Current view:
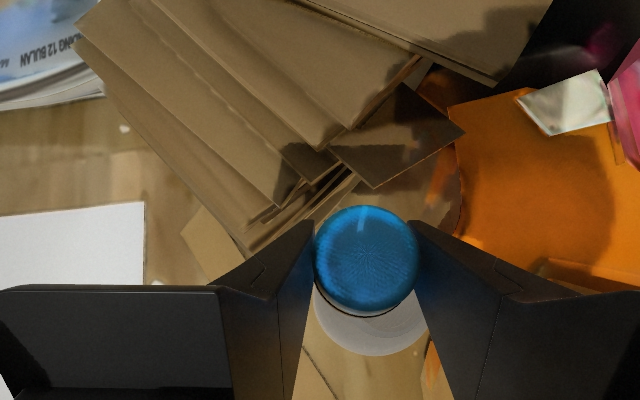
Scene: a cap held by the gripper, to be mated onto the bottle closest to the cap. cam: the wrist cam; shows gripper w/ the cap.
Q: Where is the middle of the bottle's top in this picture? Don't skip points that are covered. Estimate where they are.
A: [388, 294]

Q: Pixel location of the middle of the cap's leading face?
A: [360, 266]

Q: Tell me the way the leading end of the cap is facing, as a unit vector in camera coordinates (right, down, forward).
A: [0.00, 0.42, 0.91]

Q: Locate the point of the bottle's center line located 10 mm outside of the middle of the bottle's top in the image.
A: [394, 295]

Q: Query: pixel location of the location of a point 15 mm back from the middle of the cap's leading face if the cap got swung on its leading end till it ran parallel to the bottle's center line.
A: [366, 265]

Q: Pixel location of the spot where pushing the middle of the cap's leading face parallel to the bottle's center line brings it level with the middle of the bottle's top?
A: [356, 267]

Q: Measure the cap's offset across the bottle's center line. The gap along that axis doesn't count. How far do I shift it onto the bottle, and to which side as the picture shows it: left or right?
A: 11.2 mm to the right

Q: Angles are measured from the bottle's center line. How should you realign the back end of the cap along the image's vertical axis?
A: Tilt it down

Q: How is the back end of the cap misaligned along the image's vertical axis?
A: Tilted up

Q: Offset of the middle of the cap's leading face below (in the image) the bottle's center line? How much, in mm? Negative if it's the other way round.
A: -9.3

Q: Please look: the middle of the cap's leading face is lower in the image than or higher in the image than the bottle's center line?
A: Higher

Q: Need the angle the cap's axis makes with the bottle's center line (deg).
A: 12 degrees
